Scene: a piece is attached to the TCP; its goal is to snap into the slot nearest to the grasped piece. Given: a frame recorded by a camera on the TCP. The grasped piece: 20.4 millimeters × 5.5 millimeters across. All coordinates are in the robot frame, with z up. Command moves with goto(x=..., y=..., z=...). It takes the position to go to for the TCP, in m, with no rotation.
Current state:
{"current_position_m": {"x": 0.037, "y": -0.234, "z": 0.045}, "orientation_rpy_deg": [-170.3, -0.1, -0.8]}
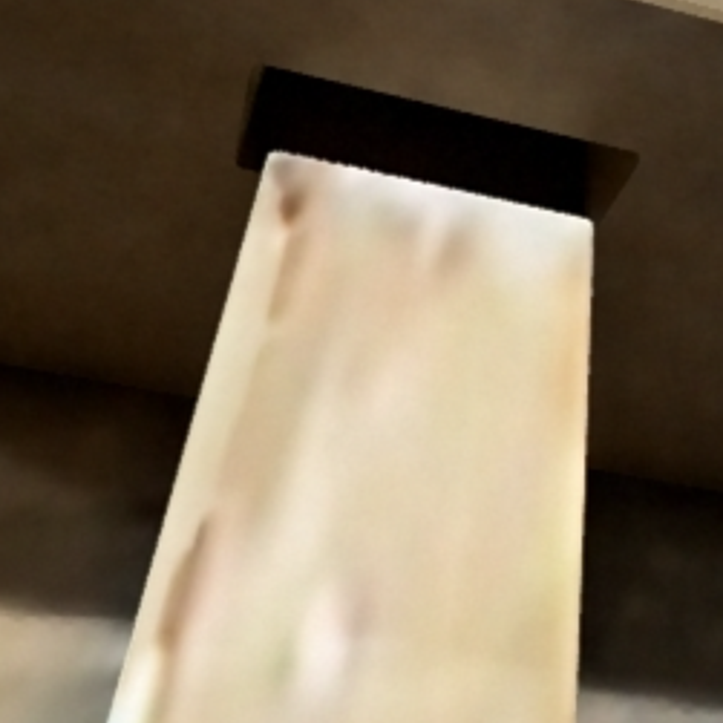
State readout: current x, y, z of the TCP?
{"x": 0.037, "y": -0.234, "z": 0.045}

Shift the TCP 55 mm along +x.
goto(x=0.092, y=-0.234, z=0.045)

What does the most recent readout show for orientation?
[-170.3, -0.1, -0.8]
